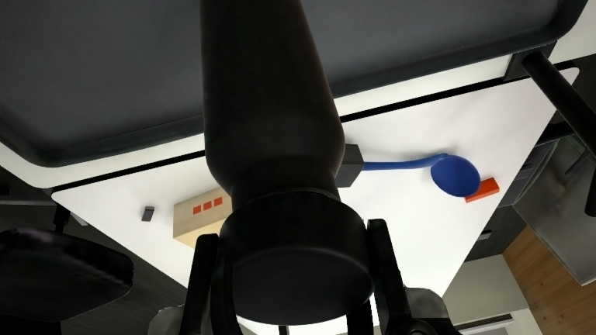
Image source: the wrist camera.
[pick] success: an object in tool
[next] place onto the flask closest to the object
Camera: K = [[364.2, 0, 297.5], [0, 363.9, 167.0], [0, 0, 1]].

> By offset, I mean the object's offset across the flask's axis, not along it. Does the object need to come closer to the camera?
No.
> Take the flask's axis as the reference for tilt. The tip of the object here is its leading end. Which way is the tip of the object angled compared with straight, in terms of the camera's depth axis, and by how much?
Away from the camera, 10.4°
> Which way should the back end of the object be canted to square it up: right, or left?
It should be canted right.
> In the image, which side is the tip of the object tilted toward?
Right
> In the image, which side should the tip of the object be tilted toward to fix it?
Left
